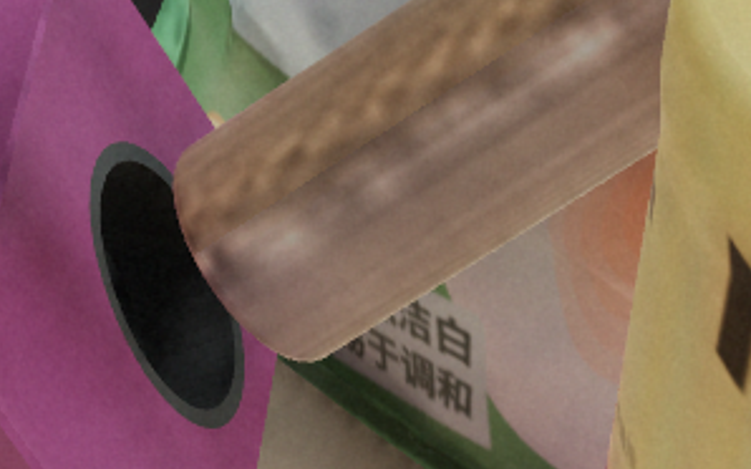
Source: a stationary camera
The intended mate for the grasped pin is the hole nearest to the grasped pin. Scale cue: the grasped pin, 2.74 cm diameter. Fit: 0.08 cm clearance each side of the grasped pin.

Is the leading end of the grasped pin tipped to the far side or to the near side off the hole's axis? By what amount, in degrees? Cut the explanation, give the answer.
far side, 3°
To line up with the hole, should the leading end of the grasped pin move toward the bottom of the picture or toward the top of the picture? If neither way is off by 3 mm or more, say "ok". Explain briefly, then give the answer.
Leading end at [248, 257], hole at [168, 284]
Gap along the axis ≈ 9.8 mm
Pushed straight in, it lands at [171, 286]
Its miss has a component of 2.7 px toward the bottom of the picture
Scale that way ≈ 9.07 px/mm
Offset = 2.7 / 9.07 = 0.3 mm
=> ok
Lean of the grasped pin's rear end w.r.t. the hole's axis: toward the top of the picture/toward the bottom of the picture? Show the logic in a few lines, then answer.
Leading end at [248, 257]
30 mm back along its center line: [462, 118]
If it were straight, that would be at [490, 165]
The difference has a component of 53.1 px toward the top of the picture
At about 9.34 px/mm, that's 53.1 / 9.34 = 5.7 mm
Its rear end leans asin(5.7 / 30) = 11° that way, so its leading end points toward the bottom of the picture
=> up
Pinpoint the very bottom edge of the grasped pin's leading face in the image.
[312, 364]
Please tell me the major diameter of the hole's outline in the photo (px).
263 px
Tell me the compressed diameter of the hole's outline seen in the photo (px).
103 px
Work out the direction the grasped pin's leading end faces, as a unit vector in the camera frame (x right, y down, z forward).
[-0.76, 0.48, 0.43]
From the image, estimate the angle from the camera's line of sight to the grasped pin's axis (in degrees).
66°
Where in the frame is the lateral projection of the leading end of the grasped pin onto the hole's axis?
[245, 255]
